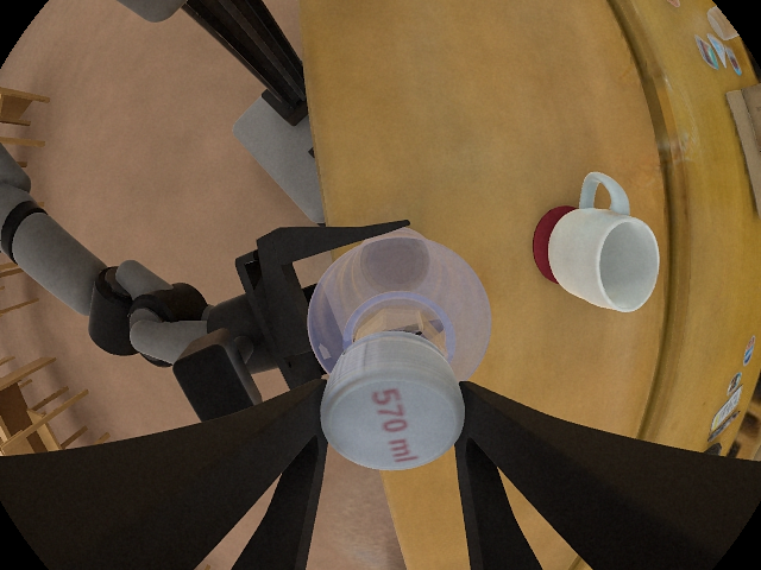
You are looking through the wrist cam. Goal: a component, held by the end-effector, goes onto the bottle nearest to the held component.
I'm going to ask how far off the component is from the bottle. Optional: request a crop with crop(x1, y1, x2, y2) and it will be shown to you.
crop(270, 280, 450, 460)
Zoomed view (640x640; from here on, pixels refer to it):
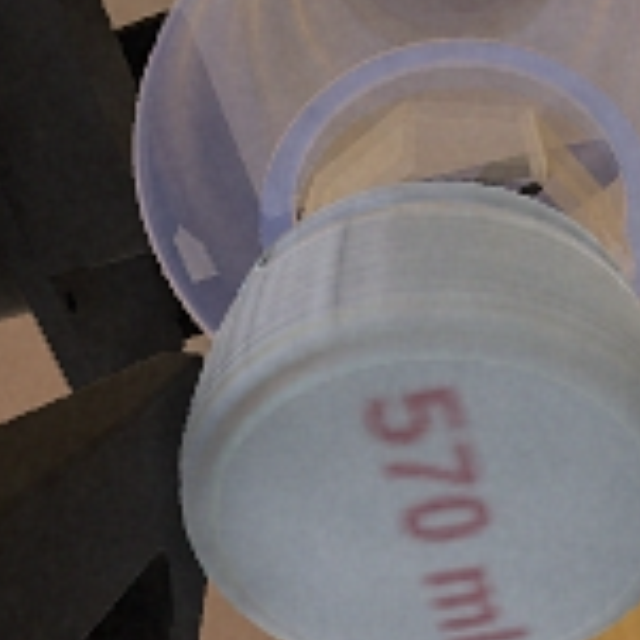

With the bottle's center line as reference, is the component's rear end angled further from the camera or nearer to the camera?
Further

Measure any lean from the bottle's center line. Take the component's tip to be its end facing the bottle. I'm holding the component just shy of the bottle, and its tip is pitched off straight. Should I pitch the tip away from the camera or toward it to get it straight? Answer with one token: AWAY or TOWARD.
AWAY

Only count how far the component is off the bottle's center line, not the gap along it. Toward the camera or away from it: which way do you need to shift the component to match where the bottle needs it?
Toward

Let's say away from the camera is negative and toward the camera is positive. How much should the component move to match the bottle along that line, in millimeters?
+3 mm

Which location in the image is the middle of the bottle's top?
(460, 319)

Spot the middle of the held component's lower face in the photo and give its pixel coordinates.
(435, 364)

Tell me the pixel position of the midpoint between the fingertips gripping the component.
(437, 437)

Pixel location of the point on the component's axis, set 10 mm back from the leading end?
(436, 448)

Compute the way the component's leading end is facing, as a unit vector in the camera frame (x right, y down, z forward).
[0.02, -0.29, 0.96]

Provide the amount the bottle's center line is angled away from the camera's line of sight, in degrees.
28

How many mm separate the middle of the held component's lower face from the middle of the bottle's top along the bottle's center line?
2 mm

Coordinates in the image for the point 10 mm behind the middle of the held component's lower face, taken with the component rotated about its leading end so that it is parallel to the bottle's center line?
(434, 437)

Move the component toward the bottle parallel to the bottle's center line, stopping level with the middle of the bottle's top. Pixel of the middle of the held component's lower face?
(435, 352)
